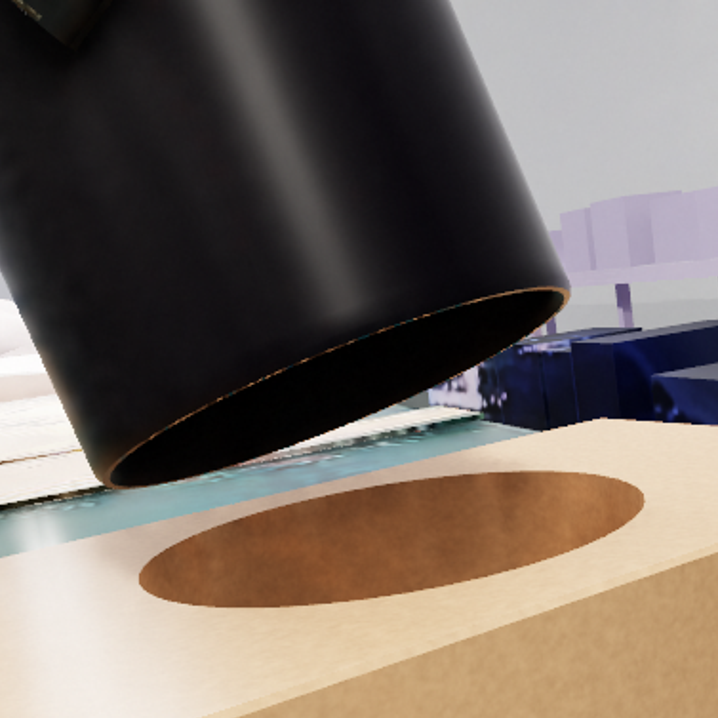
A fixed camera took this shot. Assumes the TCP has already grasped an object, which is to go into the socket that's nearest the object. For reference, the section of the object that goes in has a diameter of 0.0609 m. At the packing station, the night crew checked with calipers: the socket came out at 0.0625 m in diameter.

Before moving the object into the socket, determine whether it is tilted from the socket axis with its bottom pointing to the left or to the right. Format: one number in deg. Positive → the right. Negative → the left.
14

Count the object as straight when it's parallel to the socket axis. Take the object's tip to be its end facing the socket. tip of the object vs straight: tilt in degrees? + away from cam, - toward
-14°

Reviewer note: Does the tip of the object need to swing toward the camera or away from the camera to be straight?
The tip needs to swing 14° away from the camera.

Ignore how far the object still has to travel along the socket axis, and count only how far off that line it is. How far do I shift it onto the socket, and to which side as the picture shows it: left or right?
3 mm to the right

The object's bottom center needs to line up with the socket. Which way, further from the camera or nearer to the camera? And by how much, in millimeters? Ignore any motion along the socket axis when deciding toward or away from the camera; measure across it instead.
Nearer, 1 mm
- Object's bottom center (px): (346, 392)
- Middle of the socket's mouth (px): (398, 526)
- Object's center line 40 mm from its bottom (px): (211, 86)
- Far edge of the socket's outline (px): (388, 483)
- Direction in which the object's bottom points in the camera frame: [0.40, 0.92, 0.06]
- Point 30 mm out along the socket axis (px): (357, 284)
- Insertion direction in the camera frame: [0.12, 0.96, 0.26]
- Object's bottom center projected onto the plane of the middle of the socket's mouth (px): (370, 528)
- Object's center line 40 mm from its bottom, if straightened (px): (285, 42)
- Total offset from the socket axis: 4 mm
